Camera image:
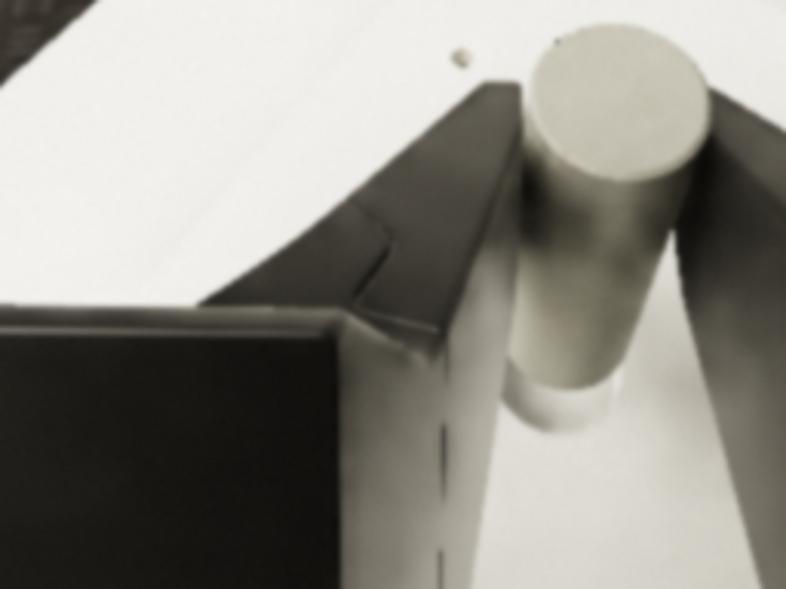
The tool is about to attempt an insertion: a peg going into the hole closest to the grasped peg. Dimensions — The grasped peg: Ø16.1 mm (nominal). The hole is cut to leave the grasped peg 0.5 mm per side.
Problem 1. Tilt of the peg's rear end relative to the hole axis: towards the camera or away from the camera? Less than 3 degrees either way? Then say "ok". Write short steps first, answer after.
Bottom at (565, 323)
30 mm back along its center line: (594, 203)
If it were straight, that would be at (592, 198)
The difference has a component of 3.9 px towards the camera
At about 8.93 px/mm, that's 3.9 / 8.93 = 0.4 mm
Its rear end leans asin(0.4 / 30) = 1° that way, so its bottom points away from the camera
Answer: ok
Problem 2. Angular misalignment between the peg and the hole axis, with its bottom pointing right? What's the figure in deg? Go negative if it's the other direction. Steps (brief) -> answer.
Bottom at (565, 323)
30 mm back along its center line: (594, 203)
If it were straight, that would be at (592, 198)
The difference has a component of 3.1 px right
At about 9.98 px/mm, that's 3.1 / 9.98 = 0.3 mm
Its rear end leans asin(0.3 / 30) = 1° that way, so its bottom points left
Answer: -1
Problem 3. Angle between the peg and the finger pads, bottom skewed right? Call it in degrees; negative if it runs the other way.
-2
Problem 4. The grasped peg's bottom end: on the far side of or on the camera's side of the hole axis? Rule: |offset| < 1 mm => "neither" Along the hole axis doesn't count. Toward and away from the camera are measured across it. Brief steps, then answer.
Bottom at (565, 323), hole at (557, 364)
Gap along the axis ≈ 18.3 mm
Pushed straight in, it lands at (553, 380)
Its miss has a component of 16.1 px towards the camera
Scale that way ≈ 7.57 px/mm
Offset = 16.1 / 7.57 = 2.1 mm
Answer: Camera's side
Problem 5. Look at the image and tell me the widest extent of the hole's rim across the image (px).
131
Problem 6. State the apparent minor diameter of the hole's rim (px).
125
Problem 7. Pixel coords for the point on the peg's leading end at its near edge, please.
(551, 390)
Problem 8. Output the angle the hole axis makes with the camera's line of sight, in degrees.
21
